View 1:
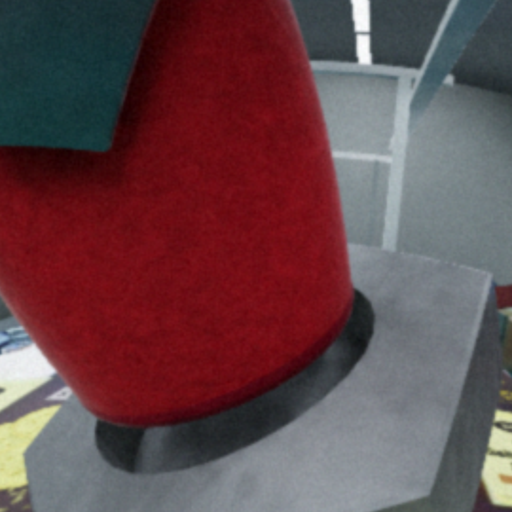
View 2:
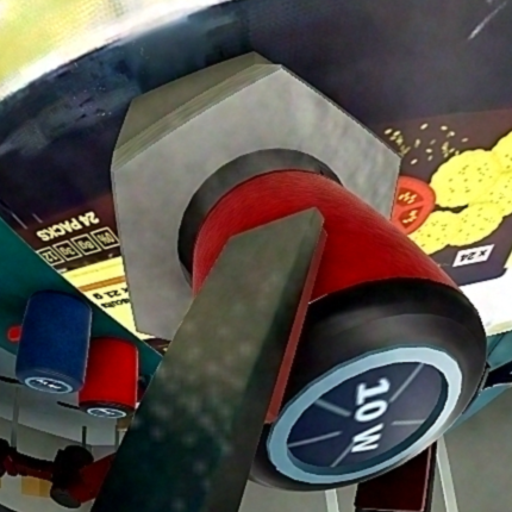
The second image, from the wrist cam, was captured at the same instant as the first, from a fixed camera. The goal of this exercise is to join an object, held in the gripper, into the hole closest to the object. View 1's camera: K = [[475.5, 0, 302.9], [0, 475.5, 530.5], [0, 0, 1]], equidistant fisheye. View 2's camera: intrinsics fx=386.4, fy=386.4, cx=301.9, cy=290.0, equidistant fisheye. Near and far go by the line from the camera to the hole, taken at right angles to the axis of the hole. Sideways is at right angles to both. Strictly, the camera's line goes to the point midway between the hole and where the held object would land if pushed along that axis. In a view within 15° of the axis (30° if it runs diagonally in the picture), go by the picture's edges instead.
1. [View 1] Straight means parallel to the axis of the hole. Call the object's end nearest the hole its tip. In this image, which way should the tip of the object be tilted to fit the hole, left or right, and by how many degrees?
Right, 5 degrees
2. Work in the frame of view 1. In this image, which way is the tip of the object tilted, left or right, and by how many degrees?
Left, 5 degrees
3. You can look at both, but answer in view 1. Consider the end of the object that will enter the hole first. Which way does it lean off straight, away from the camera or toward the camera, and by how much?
Away from the camera, 6°
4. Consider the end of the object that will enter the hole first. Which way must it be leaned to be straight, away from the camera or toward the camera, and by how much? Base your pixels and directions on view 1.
Toward the camera, 6°
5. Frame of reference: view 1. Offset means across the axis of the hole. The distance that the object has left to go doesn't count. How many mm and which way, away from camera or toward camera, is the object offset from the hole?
5.0 mm away from the camera.
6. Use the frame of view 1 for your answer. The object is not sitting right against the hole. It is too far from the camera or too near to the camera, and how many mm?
Too far from the camera, by 5.0 mm.
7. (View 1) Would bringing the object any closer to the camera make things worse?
No
